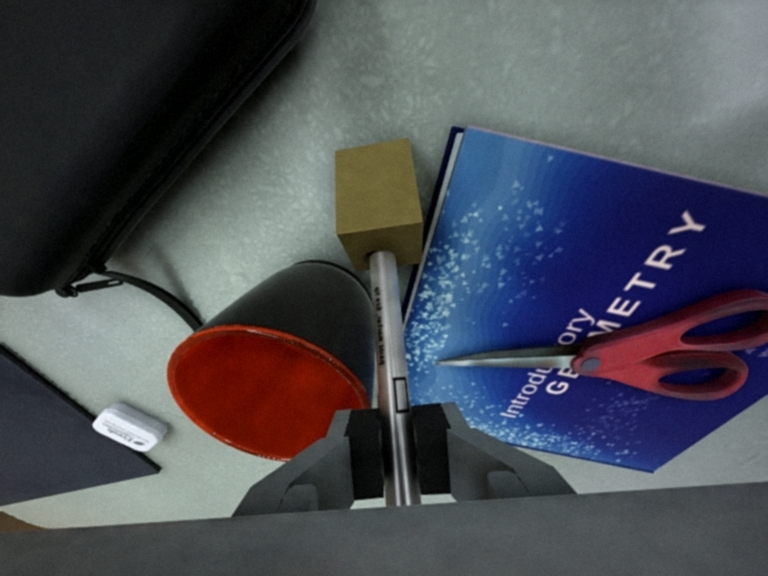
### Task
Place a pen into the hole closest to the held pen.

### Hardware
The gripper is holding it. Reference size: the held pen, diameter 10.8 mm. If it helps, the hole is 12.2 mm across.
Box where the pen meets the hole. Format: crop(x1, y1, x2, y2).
crop(320, 190, 470, 340)
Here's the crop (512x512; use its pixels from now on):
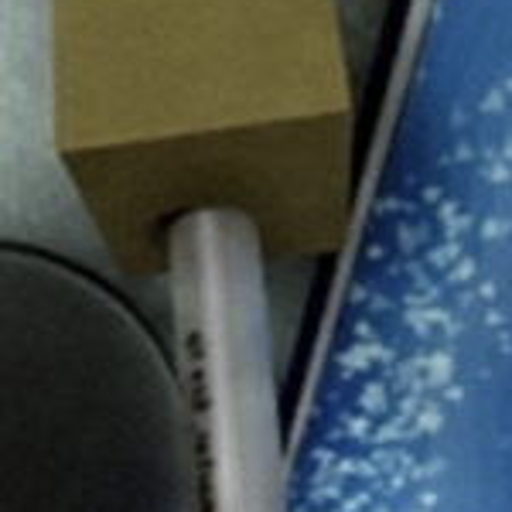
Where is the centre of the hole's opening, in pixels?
(193, 231)
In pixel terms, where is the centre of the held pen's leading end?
(212, 225)
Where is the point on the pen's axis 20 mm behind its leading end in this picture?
(225, 377)
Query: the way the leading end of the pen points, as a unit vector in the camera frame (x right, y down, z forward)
[-0.08, -0.92, 0.39]
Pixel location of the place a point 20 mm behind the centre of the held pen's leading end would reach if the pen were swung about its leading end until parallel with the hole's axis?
(226, 377)
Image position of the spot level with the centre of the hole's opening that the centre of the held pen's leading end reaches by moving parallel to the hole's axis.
(211, 208)
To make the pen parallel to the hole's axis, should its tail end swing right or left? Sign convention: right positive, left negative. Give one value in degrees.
0.1
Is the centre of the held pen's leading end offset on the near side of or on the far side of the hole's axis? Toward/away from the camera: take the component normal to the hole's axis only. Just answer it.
Near side
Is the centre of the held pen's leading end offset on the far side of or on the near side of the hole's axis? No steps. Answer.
Near side
